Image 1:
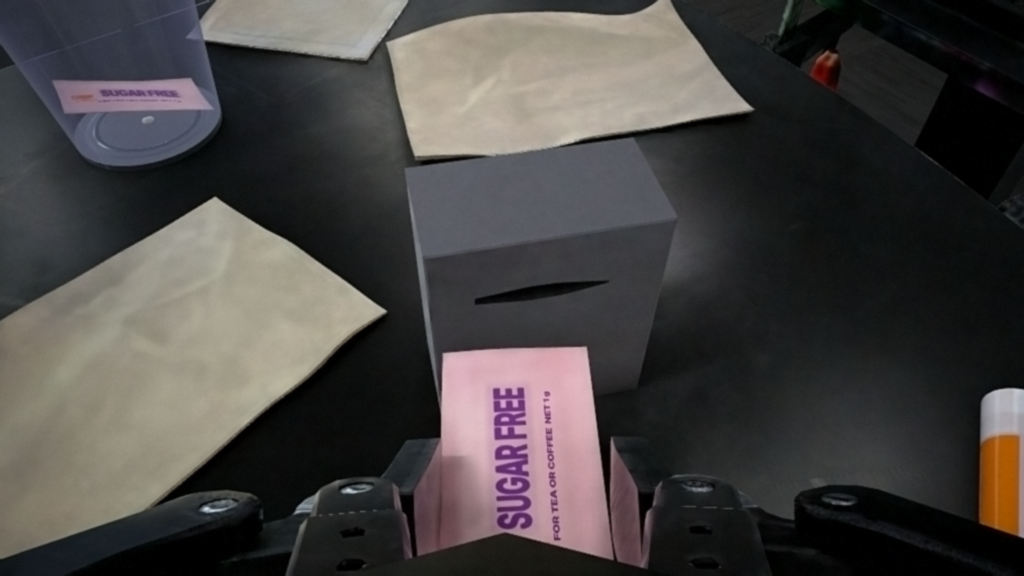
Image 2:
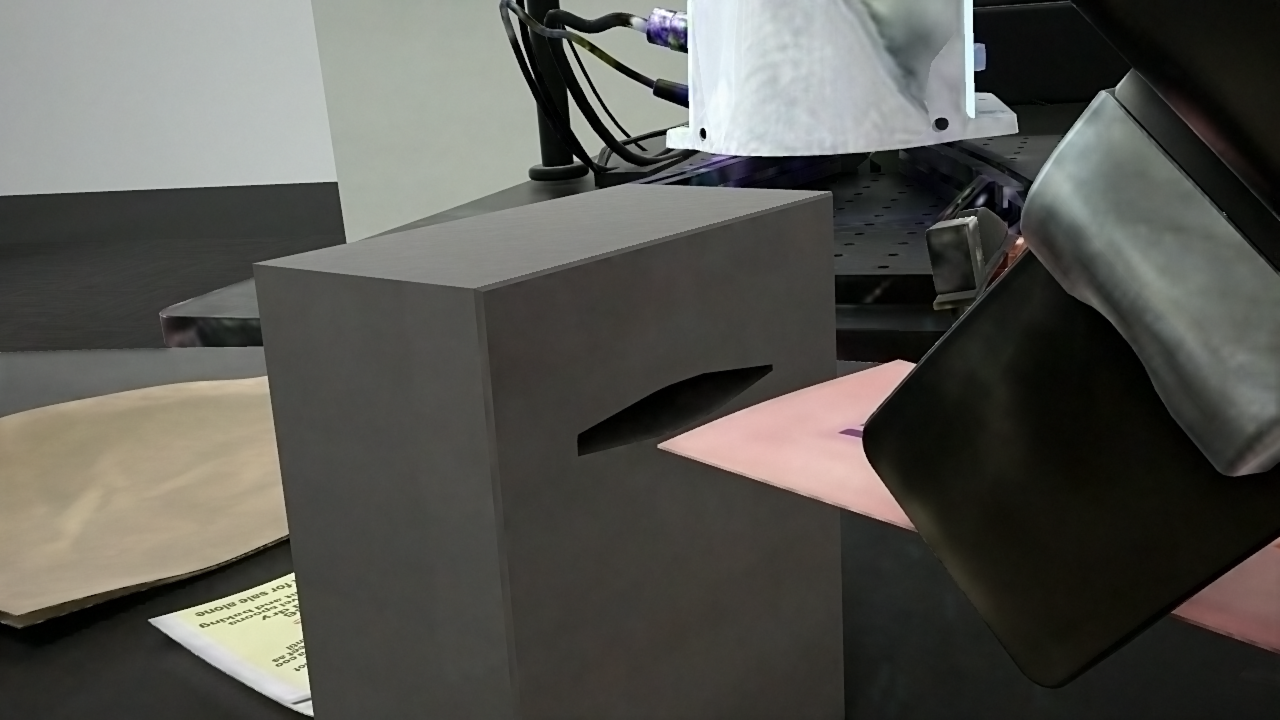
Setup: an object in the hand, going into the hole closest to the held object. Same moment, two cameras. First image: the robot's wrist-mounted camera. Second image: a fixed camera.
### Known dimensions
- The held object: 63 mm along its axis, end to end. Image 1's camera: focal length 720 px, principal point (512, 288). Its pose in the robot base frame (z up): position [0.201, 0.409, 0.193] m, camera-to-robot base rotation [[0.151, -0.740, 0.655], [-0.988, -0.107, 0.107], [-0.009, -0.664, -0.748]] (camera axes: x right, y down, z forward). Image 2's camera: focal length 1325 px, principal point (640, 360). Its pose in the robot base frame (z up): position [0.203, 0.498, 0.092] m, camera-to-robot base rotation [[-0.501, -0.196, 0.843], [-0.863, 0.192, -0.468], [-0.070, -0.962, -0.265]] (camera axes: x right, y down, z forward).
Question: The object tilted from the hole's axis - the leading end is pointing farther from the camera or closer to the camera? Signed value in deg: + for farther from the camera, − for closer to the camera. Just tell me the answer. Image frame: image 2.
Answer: +8.9

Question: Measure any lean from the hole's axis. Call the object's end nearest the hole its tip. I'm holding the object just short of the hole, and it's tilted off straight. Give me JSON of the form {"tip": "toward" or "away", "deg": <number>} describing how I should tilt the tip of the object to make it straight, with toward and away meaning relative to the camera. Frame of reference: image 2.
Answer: {"tip": "toward", "deg": 8.9}

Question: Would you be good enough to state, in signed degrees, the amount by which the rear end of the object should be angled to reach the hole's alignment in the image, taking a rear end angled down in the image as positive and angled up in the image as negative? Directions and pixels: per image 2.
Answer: -6.3°

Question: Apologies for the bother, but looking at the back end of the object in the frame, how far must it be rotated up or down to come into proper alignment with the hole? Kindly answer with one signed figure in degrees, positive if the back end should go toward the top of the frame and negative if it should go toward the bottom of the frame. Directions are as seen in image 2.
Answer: +6.3°

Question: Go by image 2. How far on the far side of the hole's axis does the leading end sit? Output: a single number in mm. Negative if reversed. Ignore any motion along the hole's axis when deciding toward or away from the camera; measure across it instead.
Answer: -15

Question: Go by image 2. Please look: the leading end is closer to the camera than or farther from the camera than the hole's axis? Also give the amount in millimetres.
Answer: closer, 15 mm

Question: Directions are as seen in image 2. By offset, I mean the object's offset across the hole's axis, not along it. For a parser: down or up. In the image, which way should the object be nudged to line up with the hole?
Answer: down

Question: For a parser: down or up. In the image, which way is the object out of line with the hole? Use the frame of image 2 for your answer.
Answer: up
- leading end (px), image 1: (515, 348)
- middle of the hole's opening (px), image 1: (543, 291)
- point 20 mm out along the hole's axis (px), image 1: (562, 348)
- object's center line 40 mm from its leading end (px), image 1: (522, 508)
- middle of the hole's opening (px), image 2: (684, 403)
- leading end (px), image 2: (786, 397)
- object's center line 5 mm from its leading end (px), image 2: (824, 408)
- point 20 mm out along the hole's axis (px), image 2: (832, 428)
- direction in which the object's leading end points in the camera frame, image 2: [-0.66, -0.20, 0.73]
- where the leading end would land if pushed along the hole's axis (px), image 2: (608, 369)
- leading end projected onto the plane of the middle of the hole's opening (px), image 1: (495, 281)

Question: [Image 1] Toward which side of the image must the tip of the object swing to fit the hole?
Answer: Left

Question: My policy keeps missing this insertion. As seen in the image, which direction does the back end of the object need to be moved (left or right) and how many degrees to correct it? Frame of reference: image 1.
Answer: Right, 10.9 degrees
